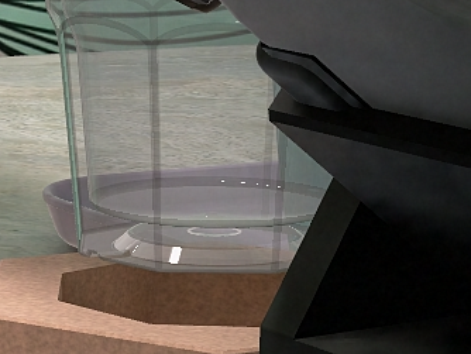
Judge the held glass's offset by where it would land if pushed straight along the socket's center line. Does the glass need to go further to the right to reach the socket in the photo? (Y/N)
Y
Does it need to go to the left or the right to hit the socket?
right
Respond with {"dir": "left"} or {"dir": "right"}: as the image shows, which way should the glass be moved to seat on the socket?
{"dir": "right"}
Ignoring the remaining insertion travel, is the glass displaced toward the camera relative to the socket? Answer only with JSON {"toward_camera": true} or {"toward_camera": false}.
{"toward_camera": false}
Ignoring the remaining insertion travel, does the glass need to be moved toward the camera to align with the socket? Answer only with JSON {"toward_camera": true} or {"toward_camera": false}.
{"toward_camera": true}
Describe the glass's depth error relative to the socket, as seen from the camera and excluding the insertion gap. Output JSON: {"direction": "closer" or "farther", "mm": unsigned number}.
{"direction": "farther", "mm": 34}
